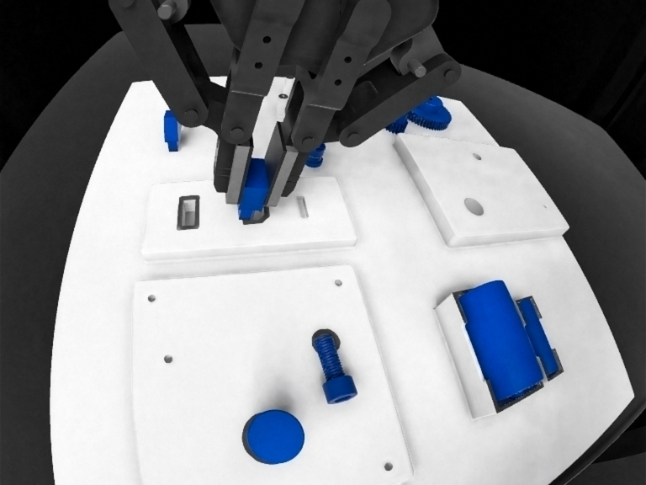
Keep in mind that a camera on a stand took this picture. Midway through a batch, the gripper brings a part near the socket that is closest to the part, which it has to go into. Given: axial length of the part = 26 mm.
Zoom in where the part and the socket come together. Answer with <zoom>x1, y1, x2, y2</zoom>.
<zoom>190, 130, 310, 250</zoom>
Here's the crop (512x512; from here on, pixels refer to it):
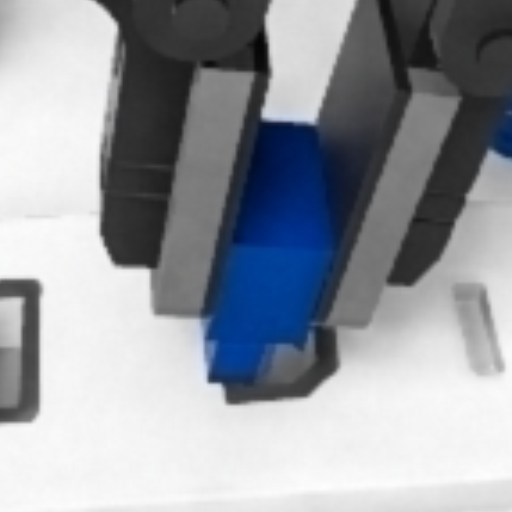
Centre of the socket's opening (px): (275, 330)
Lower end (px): (233, 332)
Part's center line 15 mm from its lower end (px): (255, 249)
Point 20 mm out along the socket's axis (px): (281, 220)
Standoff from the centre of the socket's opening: 5.1 mm
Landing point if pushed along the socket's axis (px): (232, 358)
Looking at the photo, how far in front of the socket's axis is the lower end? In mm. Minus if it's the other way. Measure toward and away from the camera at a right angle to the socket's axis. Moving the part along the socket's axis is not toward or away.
+5.0
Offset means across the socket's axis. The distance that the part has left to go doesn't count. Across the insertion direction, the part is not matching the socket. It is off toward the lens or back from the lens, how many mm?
Toward the lens, 5.0 mm.
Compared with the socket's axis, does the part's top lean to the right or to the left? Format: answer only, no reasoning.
Right
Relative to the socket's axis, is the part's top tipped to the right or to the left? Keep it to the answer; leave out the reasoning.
Right
